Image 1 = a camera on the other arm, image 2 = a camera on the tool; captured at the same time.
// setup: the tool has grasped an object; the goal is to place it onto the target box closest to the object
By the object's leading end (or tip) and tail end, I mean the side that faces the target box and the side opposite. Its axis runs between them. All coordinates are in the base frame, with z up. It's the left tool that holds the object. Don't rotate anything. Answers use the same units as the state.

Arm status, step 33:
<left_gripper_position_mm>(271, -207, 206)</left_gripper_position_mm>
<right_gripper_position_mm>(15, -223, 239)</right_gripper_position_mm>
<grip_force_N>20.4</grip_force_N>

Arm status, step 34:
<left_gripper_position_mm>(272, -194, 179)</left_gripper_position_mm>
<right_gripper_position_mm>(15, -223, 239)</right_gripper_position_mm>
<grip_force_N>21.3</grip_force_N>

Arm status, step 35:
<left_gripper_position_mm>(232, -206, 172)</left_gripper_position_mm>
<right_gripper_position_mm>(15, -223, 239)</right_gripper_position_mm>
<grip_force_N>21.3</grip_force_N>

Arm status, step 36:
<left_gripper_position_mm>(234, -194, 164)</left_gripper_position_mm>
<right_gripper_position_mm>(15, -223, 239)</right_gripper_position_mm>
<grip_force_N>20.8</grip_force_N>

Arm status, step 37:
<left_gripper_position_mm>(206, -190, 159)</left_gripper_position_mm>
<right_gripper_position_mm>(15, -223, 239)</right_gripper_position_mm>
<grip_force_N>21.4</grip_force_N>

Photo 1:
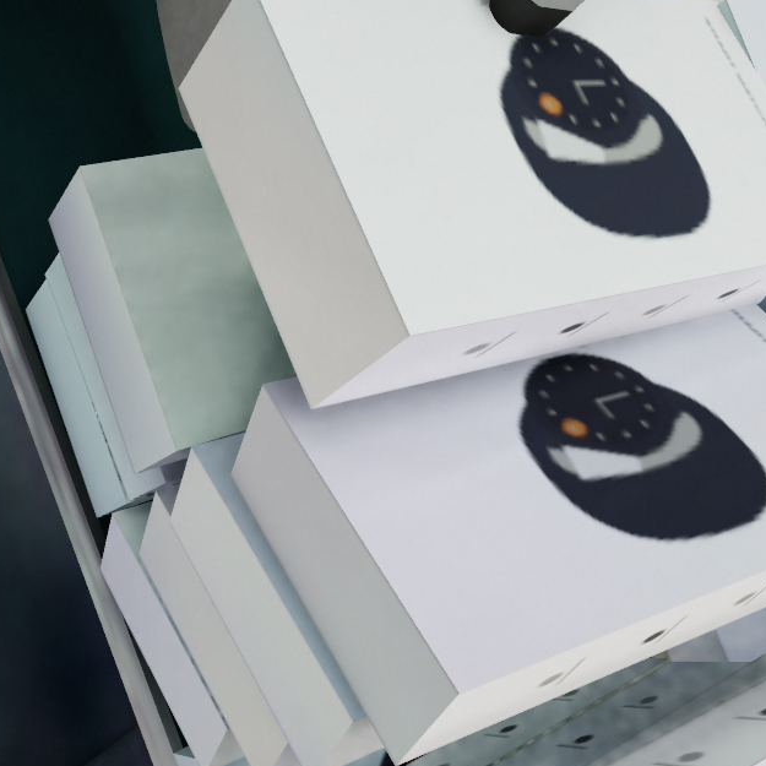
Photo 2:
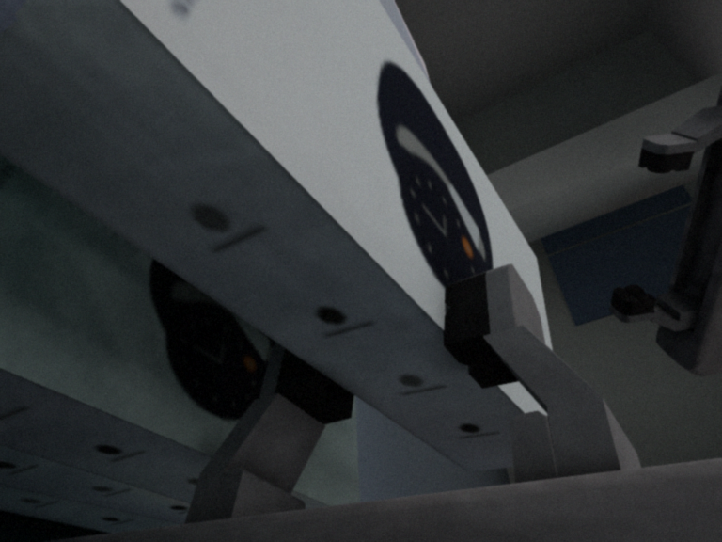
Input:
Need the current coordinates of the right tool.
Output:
(15, -223, 239)
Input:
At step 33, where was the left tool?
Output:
(271, -207, 206)
